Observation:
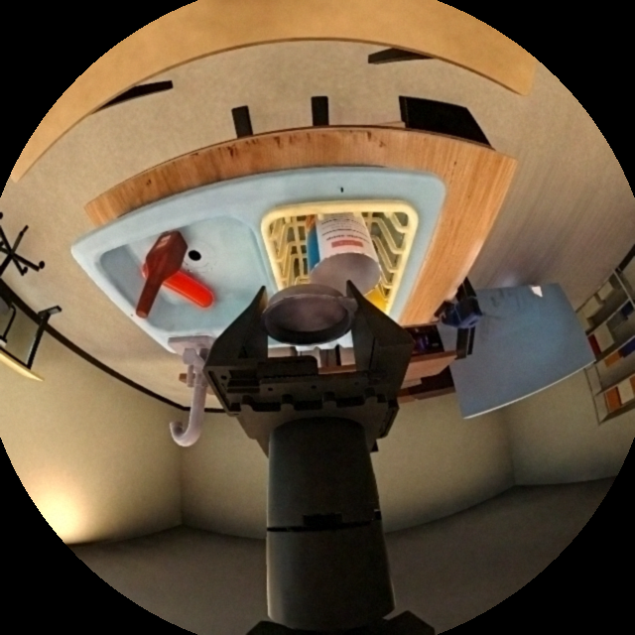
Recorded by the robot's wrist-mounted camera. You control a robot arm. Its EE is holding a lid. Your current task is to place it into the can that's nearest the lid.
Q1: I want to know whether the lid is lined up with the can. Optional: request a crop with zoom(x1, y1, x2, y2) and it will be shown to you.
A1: zoom(200, 180, 430, 410)
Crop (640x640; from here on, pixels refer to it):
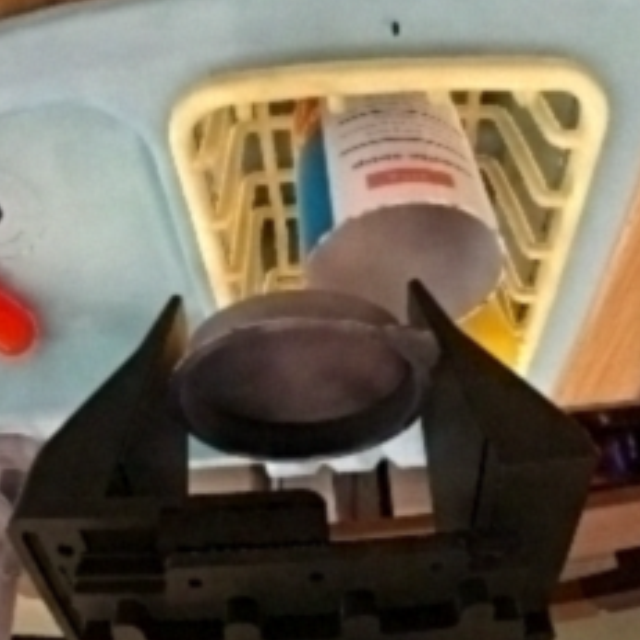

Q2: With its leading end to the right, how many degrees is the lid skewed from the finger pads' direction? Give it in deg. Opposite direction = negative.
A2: 0

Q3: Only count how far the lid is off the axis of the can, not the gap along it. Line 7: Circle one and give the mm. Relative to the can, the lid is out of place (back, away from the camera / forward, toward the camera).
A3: Forward, toward the camera, 8.6 mm
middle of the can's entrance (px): (405, 277)
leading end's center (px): (298, 364)
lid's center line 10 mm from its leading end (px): (300, 397)
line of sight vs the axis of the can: 49 degrees
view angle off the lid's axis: 55 degrees
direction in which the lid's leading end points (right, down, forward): [-0.06, -0.83, 0.55]
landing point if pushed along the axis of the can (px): (294, 270)
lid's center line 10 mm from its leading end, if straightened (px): (300, 397)
